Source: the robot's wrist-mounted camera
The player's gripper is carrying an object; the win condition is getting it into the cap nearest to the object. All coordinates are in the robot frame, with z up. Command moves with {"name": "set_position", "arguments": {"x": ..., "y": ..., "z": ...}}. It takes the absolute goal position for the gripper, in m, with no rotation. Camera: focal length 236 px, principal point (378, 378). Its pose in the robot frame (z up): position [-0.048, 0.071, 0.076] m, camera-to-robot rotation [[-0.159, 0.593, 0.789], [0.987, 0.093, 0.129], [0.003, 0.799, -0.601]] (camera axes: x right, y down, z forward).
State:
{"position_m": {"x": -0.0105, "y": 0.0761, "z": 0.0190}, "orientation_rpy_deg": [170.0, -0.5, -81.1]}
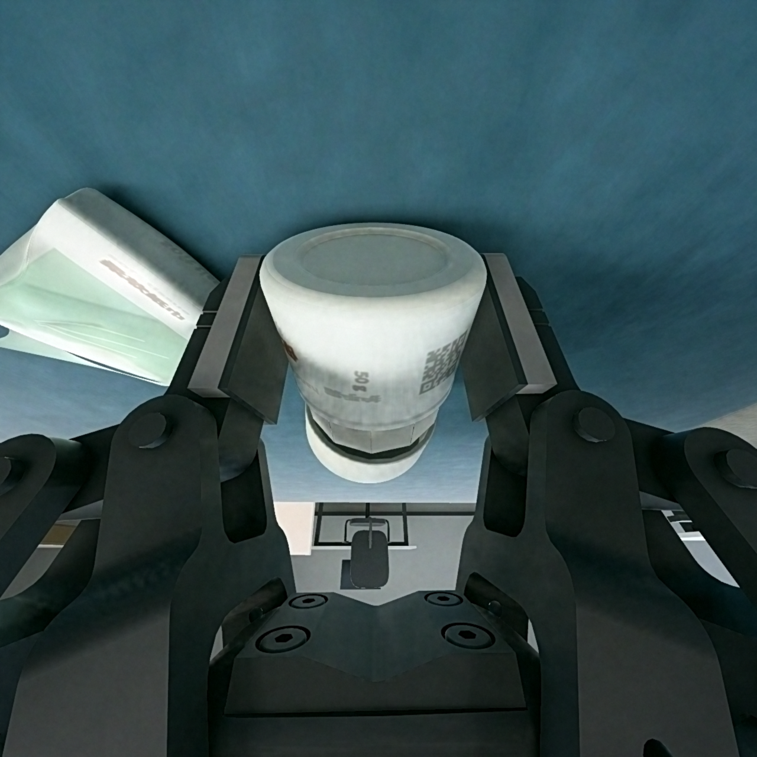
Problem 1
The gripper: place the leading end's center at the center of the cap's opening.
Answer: {"name": "set_position", "arguments": {"x": -0.0037, "y": 0.0765, "z": 0.0174}}
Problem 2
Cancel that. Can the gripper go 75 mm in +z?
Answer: {"name": "set_position", "arguments": {"x": -0.0105, "y": 0.0761, "z": 0.0940}}
